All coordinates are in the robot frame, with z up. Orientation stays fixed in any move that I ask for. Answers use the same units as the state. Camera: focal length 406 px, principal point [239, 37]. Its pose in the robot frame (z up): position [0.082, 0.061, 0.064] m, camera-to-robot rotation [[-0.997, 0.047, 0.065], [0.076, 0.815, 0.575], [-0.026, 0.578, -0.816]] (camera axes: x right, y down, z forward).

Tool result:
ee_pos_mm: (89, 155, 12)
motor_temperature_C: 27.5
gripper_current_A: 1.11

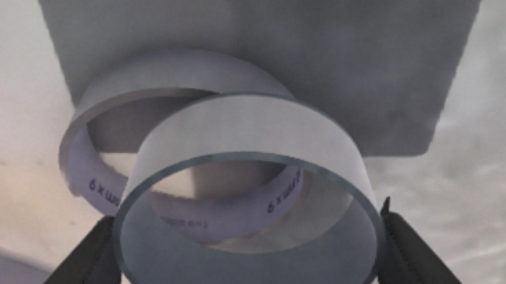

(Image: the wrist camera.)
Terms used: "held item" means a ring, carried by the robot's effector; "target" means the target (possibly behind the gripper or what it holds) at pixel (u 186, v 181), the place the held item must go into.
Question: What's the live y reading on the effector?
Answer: 155 mm
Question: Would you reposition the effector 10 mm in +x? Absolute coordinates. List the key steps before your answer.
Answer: Now at (89, 155, 12)
Move by (10, 0, 0)
x: 89 + 10 = 99
y: 155 + 0 = 155
z: 12 + 0 = 12
=> (99, 155, 12)
